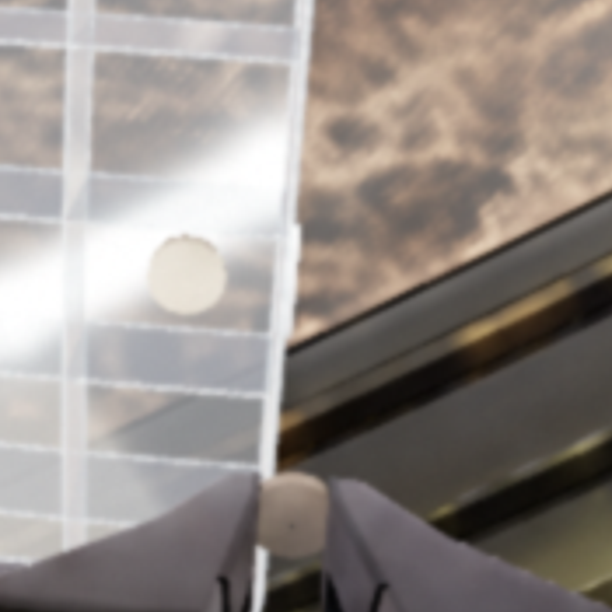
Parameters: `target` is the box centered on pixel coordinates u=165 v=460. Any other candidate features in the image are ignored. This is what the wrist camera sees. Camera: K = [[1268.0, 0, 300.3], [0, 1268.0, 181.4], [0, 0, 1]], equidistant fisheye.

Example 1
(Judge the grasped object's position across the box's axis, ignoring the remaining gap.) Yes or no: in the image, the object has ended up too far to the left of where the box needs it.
No

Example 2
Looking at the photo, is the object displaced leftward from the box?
No

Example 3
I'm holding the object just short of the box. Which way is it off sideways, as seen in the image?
Right.

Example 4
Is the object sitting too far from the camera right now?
No

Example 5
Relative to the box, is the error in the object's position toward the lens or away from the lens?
Toward the lens
